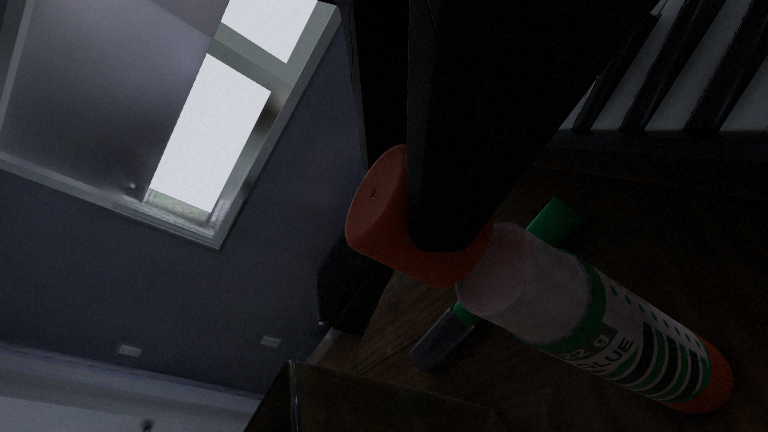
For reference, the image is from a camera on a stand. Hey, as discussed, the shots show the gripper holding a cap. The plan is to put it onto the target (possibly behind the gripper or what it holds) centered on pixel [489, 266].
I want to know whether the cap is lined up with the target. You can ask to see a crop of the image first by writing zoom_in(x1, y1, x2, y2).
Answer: zoom_in(330, 140, 600, 410)
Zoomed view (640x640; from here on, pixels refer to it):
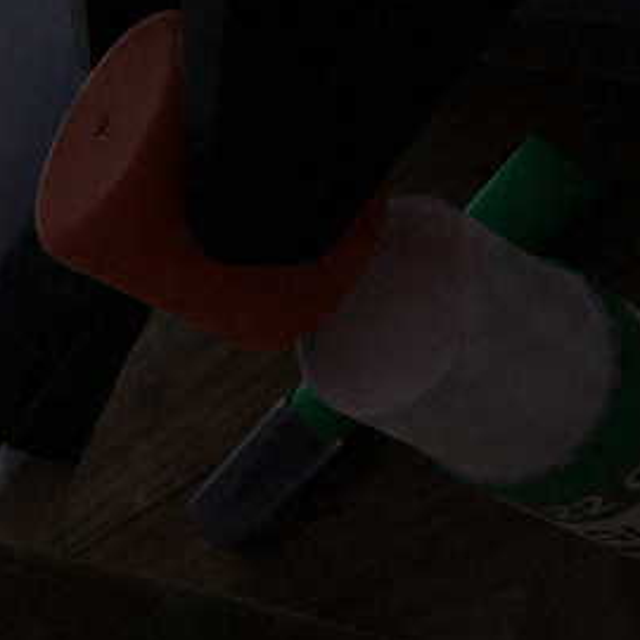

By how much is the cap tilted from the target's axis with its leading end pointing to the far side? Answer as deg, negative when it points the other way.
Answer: 0

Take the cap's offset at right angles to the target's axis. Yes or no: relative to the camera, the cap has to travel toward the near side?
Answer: Yes

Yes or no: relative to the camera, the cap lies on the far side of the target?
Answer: Yes

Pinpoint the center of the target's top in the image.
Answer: (379,300)

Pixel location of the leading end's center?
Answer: (290,229)

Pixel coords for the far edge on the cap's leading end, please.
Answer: (234,199)

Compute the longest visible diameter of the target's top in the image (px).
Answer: 236 px

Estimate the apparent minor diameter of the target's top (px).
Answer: 170 px

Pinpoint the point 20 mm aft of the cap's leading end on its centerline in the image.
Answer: (131,142)

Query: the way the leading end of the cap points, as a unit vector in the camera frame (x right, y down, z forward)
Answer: [0.82, 0.43, 0.39]

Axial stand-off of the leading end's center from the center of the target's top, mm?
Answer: 7.9 mm

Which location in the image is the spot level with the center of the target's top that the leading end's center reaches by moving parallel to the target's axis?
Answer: (345,260)
